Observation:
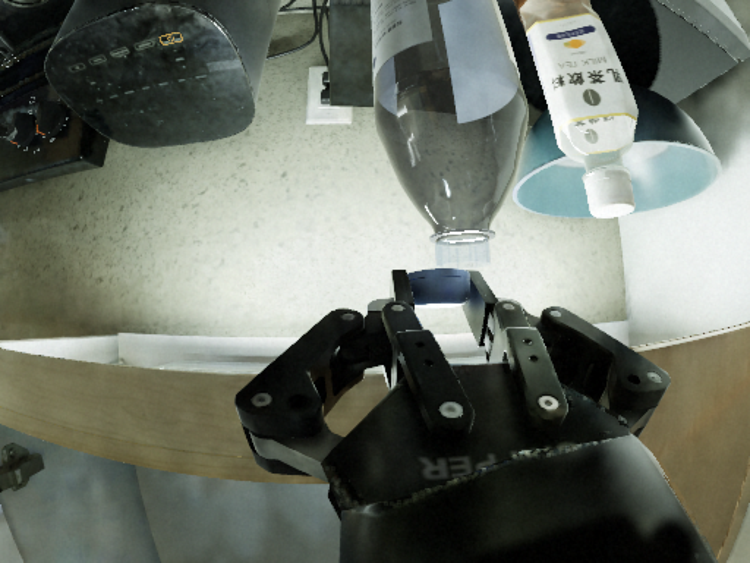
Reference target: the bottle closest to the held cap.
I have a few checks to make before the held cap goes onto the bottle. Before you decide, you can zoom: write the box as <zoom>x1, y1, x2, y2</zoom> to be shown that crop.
<zoom>330, 200, 540, 410</zoom>
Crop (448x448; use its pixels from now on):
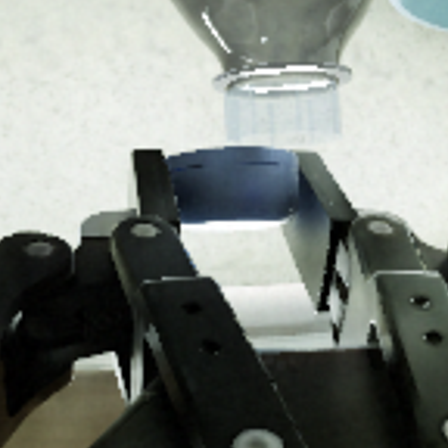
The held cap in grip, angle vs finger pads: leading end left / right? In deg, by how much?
Left, 1°
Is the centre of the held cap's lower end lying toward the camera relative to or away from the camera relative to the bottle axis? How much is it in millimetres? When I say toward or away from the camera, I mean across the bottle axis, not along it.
Can't tell exactly from this view: somewhere between 4.0 mm toward and 17.0 mm away. I'd look again from closer, or from another side.
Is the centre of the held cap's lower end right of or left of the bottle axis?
Left
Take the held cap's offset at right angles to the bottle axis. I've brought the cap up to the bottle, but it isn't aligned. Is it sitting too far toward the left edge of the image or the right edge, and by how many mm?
The left edge, 13.3 mm
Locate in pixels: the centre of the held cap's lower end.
[227, 159]
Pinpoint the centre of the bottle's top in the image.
[285, 141]
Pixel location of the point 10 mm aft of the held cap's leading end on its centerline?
[229, 203]
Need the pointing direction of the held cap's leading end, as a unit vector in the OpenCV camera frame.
[-0.02, -0.99, 0.17]
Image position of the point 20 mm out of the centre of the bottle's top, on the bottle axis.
[289, 231]
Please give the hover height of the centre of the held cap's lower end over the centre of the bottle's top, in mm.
3.3 mm
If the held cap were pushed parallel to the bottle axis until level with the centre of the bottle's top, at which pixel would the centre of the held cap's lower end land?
[227, 145]
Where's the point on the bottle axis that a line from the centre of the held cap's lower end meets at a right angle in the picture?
[286, 155]
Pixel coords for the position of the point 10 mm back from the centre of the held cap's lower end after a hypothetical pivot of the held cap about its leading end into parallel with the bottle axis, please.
[229, 203]
